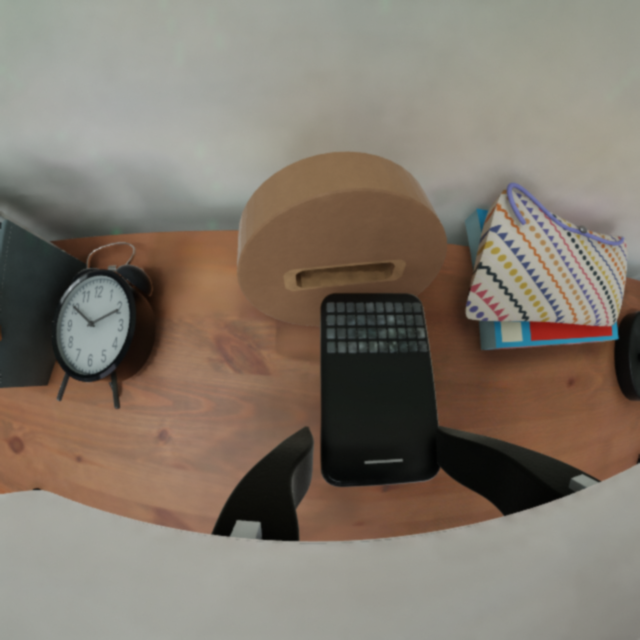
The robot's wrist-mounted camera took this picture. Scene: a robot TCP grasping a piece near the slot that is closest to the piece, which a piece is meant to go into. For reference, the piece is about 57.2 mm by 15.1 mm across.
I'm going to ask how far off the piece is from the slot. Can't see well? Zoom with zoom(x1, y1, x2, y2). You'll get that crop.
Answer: zoom(70, 260, 430, 620)
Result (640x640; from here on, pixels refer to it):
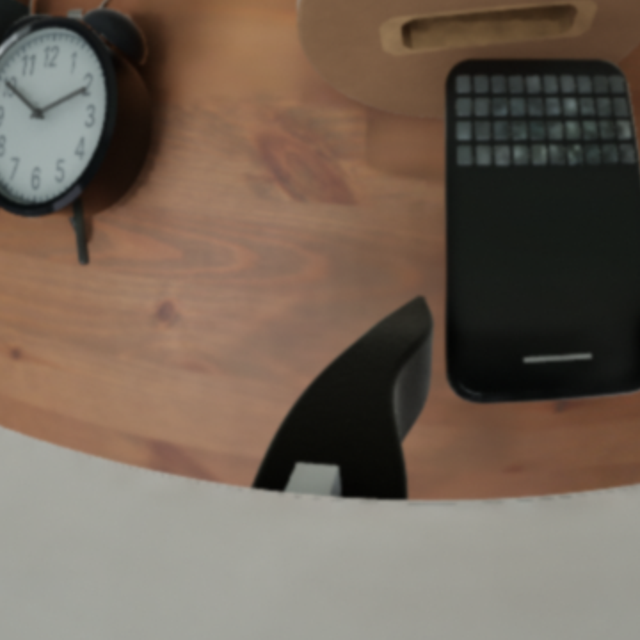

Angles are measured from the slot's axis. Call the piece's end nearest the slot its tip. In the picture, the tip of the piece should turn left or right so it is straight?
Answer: left

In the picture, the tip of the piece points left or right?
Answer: right

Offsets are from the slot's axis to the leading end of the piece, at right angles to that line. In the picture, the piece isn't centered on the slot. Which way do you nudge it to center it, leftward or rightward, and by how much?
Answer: Leftward, 11 mm
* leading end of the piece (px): (534, 65)
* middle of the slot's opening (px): (490, 26)
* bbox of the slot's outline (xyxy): [401, 4, 577, 49]
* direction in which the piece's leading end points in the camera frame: [0.00, -0.89, 0.45]
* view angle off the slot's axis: 54 degrees
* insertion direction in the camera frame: [-0.13, -0.86, 0.48]
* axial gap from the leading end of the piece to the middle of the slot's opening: 17 mm
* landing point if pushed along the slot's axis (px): (523, 22)
